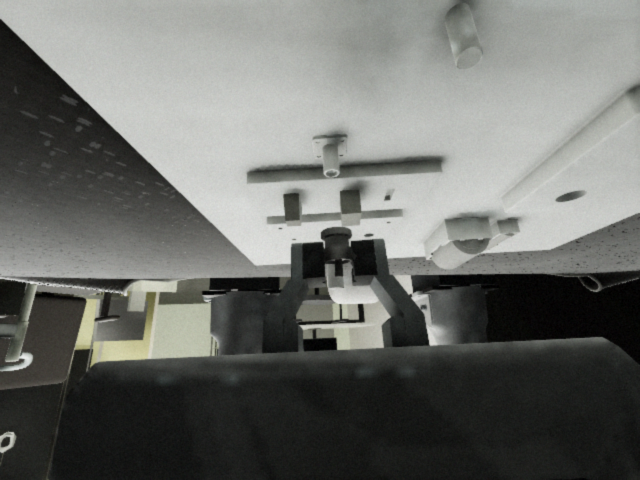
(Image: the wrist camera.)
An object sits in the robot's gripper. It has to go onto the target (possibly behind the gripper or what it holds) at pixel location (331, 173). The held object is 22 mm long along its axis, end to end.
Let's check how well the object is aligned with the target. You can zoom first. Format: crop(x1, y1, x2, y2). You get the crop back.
crop(240, 160, 400, 320)
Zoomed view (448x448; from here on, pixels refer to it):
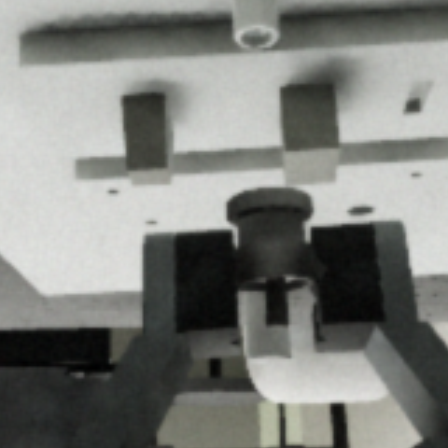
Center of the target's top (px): [256, 37]
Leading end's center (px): [268, 200]
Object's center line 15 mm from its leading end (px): [274, 286]
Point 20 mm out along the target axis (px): [263, 136]
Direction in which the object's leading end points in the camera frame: [-0.05, -0.96, 0.29]
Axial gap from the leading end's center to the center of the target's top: 32.0 mm
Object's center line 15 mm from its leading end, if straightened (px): [274, 285]
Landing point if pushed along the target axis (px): [258, 37]
